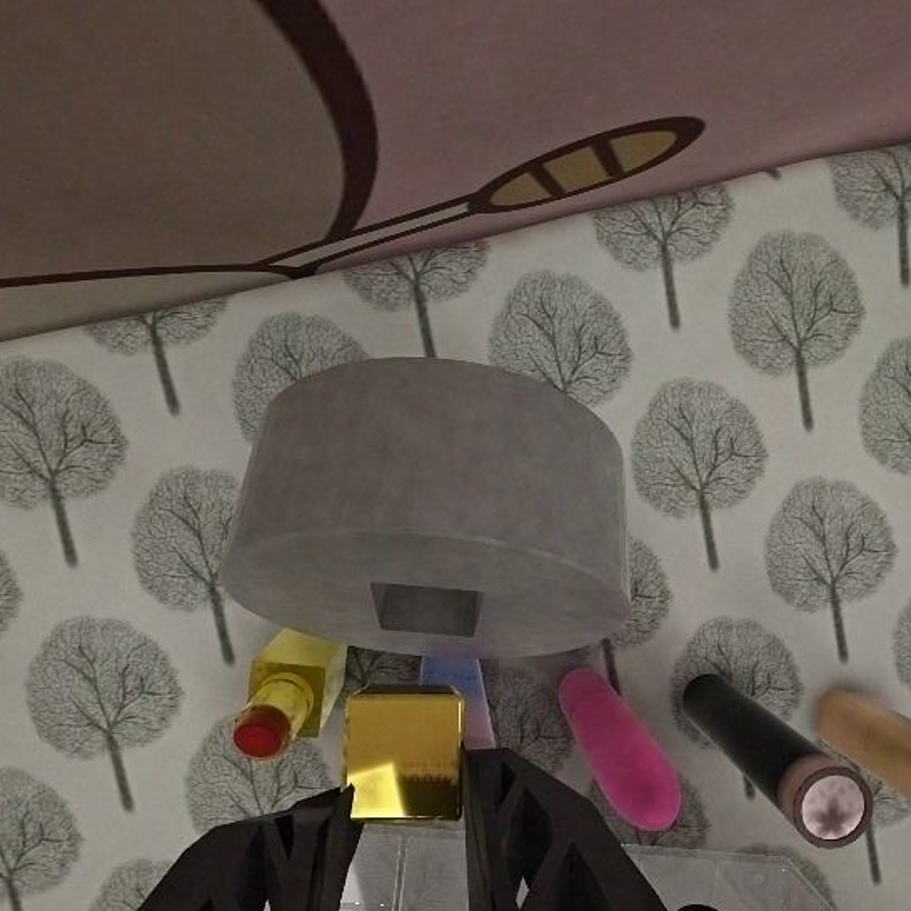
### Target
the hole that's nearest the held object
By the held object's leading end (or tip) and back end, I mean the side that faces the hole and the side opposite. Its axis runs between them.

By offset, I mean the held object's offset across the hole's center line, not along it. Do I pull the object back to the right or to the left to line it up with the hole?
right
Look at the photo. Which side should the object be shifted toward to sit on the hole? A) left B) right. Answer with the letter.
B
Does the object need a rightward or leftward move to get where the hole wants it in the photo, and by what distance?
Rightward, 2.2 mm
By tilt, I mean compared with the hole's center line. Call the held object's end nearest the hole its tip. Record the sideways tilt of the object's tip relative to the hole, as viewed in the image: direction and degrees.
Left, 4°
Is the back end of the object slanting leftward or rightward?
It slants rightward.
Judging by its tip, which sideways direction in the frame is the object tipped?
Left
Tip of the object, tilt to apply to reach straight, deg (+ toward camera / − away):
-13°
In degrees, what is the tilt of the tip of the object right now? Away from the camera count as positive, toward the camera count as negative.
-13°
